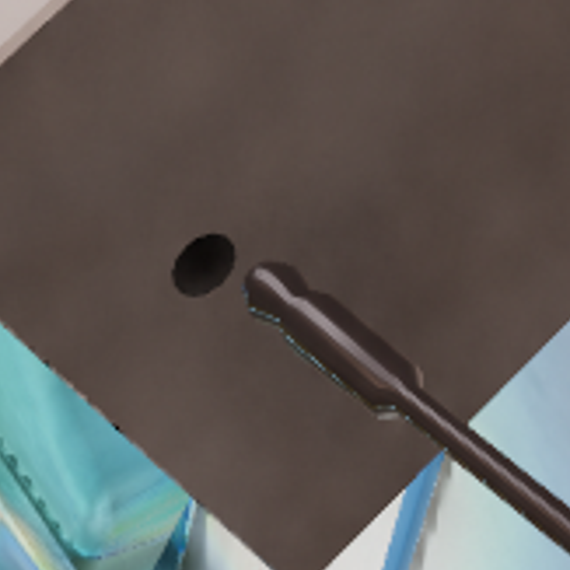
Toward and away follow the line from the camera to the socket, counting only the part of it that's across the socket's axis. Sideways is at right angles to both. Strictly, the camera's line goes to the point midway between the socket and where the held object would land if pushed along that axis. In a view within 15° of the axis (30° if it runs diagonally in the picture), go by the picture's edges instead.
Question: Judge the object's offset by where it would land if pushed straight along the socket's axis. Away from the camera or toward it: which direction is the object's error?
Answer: Toward the camera.
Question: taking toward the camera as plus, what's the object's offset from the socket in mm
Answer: +8.2 mm
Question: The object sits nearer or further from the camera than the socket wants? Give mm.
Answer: Nearer, 8.2 mm.
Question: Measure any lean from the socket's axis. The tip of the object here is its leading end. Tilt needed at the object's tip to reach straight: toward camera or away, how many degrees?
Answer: Away, 2.1°
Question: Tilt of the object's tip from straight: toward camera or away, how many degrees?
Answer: Toward, 2.1°
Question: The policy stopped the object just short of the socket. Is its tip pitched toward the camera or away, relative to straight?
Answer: Its tip is pitched toward the camera.
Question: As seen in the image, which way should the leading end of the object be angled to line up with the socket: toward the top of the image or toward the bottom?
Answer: top
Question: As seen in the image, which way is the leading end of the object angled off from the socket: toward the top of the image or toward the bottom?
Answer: bottom
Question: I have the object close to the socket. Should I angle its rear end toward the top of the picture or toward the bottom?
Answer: Bottom
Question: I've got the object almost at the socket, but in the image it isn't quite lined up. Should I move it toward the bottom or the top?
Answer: bottom
